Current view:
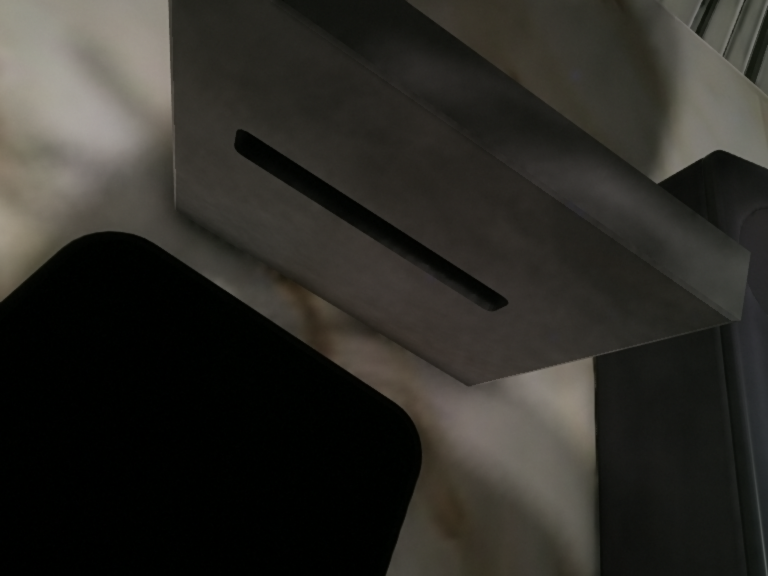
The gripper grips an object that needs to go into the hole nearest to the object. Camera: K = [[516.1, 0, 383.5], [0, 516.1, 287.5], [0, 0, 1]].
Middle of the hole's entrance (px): [374, 227]
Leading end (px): [276, 333]
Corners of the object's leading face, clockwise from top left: [129, 222], [419, 414], [396, 424], [124, 247]
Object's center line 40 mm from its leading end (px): [140, 546]
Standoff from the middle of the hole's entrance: 36 mm
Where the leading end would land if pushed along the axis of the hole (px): [358, 196]
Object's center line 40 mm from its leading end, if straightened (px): [146, 547]

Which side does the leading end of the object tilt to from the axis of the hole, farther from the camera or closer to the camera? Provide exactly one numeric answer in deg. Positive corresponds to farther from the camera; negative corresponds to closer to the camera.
12.9

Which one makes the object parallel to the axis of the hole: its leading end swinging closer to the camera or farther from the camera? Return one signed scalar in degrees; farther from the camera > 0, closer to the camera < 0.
-12.9

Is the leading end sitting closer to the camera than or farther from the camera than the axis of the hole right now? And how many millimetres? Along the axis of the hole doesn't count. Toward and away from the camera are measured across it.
Closer, 8 mm

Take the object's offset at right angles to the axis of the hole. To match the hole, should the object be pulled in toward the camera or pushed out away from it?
Pushed out

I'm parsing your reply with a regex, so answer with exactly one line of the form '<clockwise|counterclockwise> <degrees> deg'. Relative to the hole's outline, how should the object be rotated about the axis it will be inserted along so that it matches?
counterclockwise 3.7 deg
